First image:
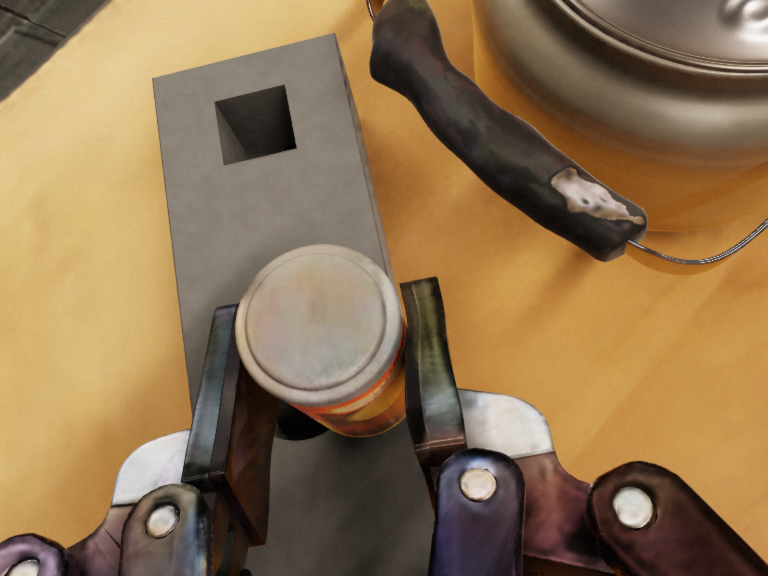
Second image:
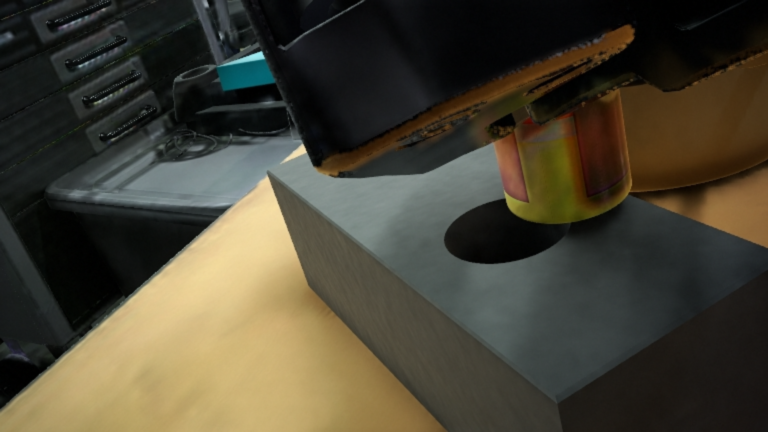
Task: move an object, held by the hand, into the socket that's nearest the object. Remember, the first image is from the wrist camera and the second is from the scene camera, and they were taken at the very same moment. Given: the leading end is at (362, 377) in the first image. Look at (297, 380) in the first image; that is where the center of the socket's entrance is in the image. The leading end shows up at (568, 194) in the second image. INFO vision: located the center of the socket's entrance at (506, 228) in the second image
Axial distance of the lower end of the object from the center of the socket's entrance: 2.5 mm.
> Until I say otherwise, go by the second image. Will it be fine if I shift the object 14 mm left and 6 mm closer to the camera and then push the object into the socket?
Yes. It's already straight, so go ahead.
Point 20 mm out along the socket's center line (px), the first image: (275, 363)
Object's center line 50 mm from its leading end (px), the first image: (314, 319)
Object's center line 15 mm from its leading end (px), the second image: (557, 131)
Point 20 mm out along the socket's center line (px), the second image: (488, 145)
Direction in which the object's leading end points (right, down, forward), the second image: [0.27, 0.86, 0.44]
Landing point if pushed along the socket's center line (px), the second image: (569, 203)
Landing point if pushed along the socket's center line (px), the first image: (363, 379)
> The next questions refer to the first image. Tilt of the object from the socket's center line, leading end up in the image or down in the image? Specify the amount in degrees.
Down, 0.8°
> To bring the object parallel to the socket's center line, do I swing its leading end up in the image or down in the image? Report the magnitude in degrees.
Up, 0.8°
